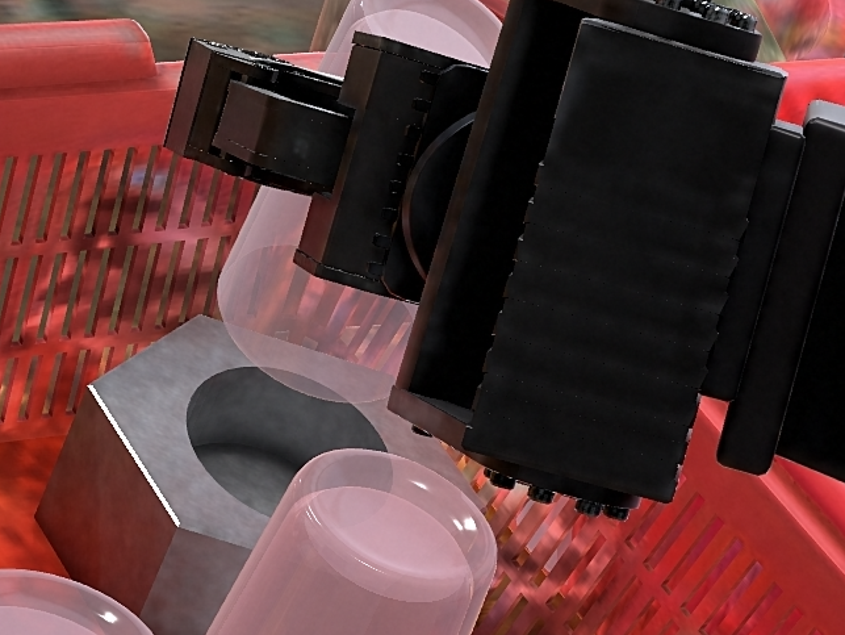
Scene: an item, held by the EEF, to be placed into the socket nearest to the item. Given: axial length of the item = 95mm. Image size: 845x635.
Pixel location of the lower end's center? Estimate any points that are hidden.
(319,323)

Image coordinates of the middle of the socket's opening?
(290,446)

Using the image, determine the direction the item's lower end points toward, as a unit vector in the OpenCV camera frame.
[-0.35, 0.77, 0.54]

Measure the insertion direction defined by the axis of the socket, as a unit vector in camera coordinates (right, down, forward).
[-0.36, 0.78, 0.51]

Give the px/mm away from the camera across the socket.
2.1

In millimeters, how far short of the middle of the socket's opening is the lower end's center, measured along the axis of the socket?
52.6 mm

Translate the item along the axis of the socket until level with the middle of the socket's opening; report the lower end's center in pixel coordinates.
(251,478)

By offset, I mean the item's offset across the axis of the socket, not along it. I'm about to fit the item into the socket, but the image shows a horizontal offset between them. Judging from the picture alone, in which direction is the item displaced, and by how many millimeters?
Left, 6.0 mm.

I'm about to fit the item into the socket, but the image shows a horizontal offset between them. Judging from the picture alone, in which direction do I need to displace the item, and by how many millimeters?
Right, 6.0 mm.

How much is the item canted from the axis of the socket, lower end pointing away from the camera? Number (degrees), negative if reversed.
1.9

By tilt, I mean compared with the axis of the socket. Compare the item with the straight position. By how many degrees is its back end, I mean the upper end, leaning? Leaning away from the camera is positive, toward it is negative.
-1.9°

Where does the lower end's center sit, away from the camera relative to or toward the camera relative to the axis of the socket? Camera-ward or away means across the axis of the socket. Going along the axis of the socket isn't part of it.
toward

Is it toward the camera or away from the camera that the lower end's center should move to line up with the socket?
away
